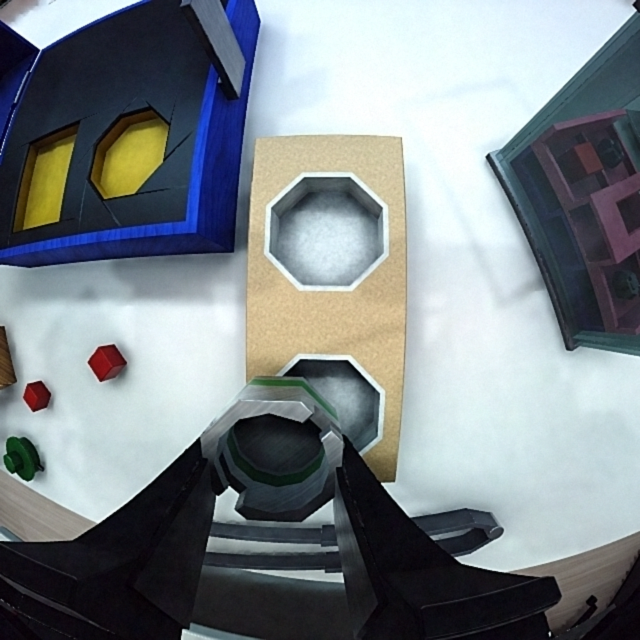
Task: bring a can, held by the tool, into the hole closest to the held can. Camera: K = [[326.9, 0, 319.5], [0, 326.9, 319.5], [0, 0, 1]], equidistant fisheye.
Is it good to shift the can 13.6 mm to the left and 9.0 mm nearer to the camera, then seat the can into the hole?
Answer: Not yet. That move goes the wrong way. Tilt the can's back end 5° to the left, pivoting on its leading end. Move the can 13.6 mm to the right and 9.0 mm nearer to the camera. Then push it straight in.
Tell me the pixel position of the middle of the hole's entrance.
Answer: (323, 414)
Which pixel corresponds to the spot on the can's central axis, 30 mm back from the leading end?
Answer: (270, 467)
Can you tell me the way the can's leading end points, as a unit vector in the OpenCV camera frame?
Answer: [-0.03, -0.05, 1.00]
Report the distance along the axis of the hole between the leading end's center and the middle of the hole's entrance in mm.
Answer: 7.0 mm
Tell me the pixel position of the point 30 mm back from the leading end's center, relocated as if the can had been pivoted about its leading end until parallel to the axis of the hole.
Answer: (261, 465)
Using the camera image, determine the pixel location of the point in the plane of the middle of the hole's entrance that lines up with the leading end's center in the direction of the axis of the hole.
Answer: (282, 423)
